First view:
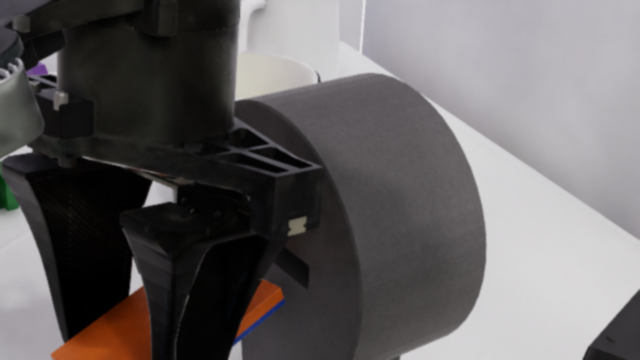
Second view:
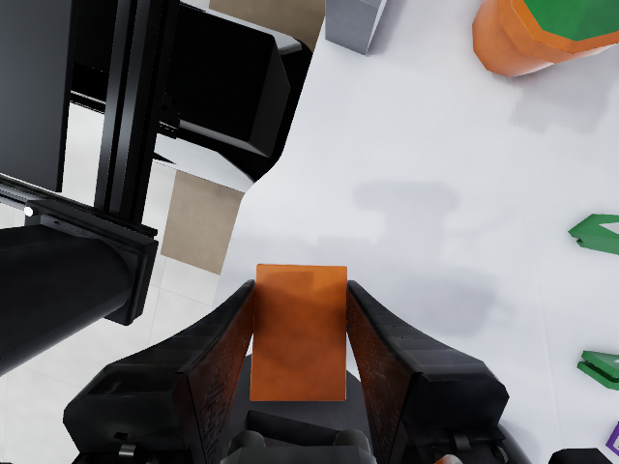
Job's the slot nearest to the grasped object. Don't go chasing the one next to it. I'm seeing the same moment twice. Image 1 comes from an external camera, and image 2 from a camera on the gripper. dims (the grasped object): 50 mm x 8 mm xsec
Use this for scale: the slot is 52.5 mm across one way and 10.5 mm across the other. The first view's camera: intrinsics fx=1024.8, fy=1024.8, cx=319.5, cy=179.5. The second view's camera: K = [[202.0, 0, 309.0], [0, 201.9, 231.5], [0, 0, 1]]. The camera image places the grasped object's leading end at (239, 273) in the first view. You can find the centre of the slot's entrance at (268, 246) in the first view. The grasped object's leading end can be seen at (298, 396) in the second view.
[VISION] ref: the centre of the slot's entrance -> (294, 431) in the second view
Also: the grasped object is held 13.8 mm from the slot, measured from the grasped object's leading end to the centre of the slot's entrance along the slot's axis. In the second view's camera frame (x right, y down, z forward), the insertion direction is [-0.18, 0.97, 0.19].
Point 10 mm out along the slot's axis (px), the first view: (246, 253)
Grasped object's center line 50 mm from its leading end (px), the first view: (136, 353)
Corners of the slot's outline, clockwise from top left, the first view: (232, 206), (309, 266), (308, 290), (232, 229)
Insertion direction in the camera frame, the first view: [0.81, -0.23, 0.55]
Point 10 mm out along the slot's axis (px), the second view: (297, 416)
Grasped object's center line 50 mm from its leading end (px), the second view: (301, 300)
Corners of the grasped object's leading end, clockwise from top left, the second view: (252, 391), (343, 391), (346, 401), (249, 402)
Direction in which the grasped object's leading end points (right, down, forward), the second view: [-0.03, 1.00, -0.09]
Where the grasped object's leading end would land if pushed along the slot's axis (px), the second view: (294, 416)
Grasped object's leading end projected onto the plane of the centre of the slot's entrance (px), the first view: (269, 263)
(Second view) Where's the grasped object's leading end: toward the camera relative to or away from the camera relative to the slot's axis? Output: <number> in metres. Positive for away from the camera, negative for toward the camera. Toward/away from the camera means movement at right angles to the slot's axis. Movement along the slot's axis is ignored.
0.0067
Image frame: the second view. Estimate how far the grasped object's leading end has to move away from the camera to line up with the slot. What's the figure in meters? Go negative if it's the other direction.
-0.0067
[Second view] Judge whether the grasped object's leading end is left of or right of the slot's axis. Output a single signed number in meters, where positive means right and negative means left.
-0.0018
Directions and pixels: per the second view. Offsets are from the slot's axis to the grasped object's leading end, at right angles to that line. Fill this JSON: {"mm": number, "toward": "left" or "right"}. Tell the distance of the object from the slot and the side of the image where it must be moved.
{"mm": 1.8, "toward": "right"}
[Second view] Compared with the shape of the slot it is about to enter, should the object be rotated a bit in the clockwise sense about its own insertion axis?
Yes
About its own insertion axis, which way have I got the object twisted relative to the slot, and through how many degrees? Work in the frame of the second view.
Counterclockwise, through 5 degrees.
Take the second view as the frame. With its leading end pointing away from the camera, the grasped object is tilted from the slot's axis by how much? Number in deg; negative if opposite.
-15
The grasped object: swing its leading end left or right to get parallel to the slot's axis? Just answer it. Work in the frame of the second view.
Left
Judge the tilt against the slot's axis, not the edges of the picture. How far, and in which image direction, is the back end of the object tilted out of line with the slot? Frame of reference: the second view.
11° to the left
